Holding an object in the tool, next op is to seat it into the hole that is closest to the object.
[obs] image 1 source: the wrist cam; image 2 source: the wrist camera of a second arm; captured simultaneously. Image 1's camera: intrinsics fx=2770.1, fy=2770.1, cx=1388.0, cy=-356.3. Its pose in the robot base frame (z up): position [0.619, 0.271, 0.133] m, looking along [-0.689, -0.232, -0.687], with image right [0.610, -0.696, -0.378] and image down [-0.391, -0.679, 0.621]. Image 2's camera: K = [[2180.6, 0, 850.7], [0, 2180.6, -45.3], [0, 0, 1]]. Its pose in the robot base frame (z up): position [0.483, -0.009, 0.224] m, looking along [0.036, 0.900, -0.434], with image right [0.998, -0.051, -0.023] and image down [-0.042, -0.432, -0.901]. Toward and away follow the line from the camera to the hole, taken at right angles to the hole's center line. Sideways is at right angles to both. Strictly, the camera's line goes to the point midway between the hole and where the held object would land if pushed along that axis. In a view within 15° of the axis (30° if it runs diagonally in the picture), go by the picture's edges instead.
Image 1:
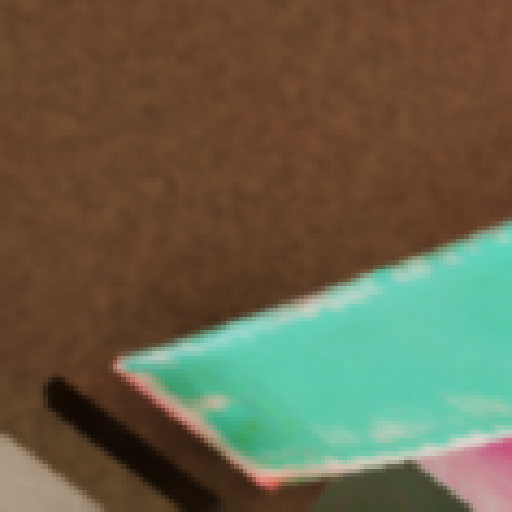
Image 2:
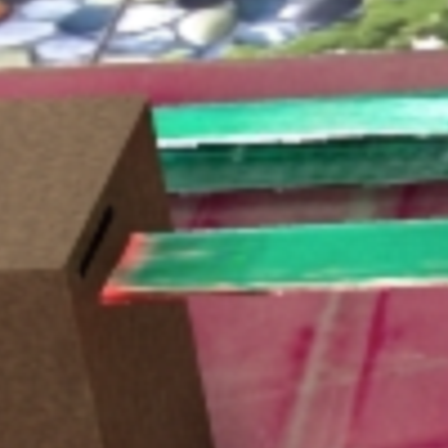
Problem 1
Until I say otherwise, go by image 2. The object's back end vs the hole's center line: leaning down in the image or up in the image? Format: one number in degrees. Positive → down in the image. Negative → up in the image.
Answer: -1
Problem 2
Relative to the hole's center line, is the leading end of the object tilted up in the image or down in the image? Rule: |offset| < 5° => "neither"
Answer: neither
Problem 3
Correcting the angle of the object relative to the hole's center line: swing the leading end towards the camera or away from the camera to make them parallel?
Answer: towards
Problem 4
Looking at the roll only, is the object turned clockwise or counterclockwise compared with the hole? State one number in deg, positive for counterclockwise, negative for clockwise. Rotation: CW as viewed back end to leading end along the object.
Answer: 0
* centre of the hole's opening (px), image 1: [135, 454]
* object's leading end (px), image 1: [194, 424]
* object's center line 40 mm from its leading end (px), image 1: [389, 350]
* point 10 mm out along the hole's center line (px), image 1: [175, 428]
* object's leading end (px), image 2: [116, 267]
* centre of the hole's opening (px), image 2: [96, 240]
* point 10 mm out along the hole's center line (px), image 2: [170, 236]
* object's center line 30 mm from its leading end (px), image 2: [334, 255]
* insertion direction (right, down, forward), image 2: [-1.00, 0.04, -0.03]
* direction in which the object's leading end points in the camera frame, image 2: [-1.00, 0.06, 0.03]
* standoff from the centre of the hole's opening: 2.5 mm
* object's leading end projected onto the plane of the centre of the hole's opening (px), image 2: [97, 268]
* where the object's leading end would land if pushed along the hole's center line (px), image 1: [183, 430]
